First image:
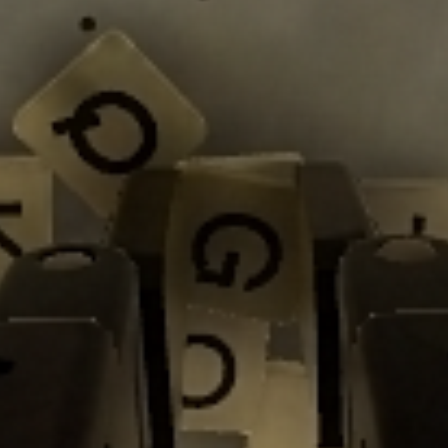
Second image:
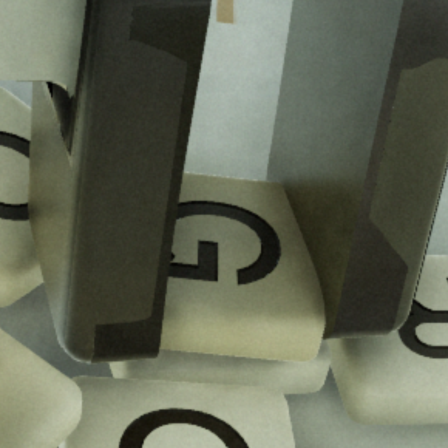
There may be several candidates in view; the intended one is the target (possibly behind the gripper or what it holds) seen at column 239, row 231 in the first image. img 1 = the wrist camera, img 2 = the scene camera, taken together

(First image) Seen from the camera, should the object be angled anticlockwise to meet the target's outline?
Yes
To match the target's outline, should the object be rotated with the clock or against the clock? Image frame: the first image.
against
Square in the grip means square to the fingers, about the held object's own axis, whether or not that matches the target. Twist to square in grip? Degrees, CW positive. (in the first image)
-13.2°
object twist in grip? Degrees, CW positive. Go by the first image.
+13.2°
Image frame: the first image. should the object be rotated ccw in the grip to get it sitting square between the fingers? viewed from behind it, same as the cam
yes
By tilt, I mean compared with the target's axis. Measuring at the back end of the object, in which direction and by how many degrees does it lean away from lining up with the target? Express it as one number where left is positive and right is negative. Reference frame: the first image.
+3.8°
